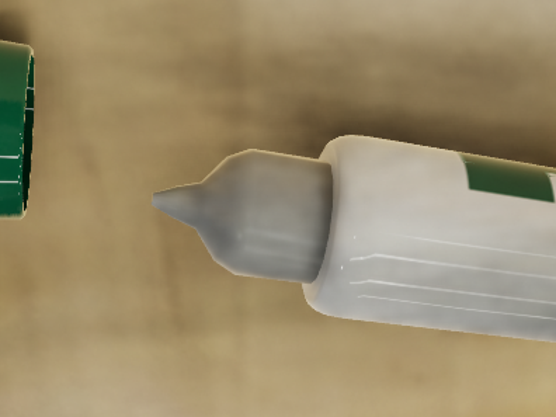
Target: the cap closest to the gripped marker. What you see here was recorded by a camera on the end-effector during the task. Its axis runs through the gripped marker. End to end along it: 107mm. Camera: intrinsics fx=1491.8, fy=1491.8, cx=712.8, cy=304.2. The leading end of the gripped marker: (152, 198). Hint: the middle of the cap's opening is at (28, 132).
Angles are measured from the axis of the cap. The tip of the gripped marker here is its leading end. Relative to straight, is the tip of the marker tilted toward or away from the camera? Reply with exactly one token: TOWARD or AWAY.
TOWARD
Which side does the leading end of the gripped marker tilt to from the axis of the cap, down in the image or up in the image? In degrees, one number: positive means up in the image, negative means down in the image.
4
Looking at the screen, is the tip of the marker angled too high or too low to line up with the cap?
Too high
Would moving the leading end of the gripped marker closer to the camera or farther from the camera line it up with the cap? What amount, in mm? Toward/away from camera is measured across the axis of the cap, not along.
closer, 1.6 mm
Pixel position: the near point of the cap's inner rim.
(23, 131)
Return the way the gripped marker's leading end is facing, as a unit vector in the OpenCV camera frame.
[-0.89, -0.12, -0.44]
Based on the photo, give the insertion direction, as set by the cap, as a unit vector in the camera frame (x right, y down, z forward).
[-0.93, -0.05, -0.37]
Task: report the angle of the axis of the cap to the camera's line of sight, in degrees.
87°
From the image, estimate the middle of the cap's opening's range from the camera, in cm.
14.4 cm
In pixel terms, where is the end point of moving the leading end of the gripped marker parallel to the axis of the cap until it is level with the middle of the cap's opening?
(26, 190)
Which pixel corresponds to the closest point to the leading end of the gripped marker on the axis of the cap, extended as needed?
(155, 143)
